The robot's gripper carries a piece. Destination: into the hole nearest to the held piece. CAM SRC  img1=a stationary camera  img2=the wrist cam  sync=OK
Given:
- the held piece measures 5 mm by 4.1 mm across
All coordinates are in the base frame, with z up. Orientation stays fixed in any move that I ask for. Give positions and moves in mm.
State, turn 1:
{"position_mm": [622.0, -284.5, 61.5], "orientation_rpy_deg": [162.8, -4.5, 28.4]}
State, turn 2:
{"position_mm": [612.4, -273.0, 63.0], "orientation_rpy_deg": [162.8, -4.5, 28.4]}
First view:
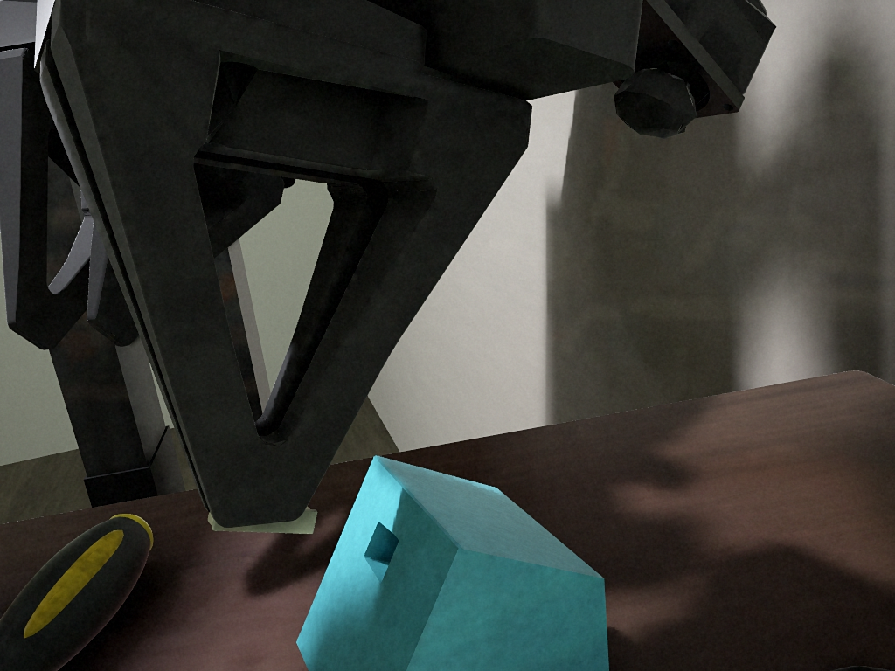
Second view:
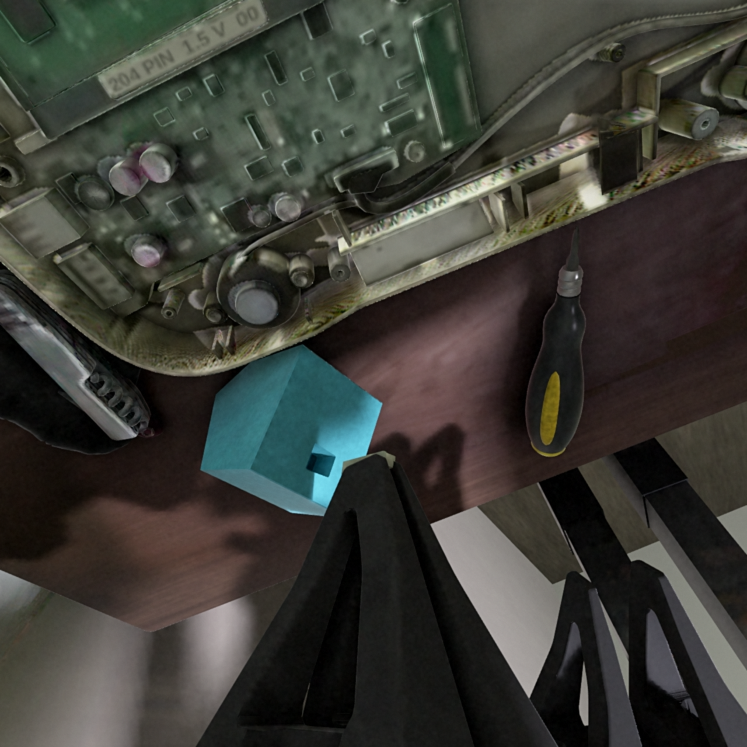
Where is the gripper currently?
[612.4, -273.0, 63.0]

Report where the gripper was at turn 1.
[622.0, -284.5, 61.5]

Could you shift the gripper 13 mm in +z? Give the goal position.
[612.4, -273.0, 76.0]
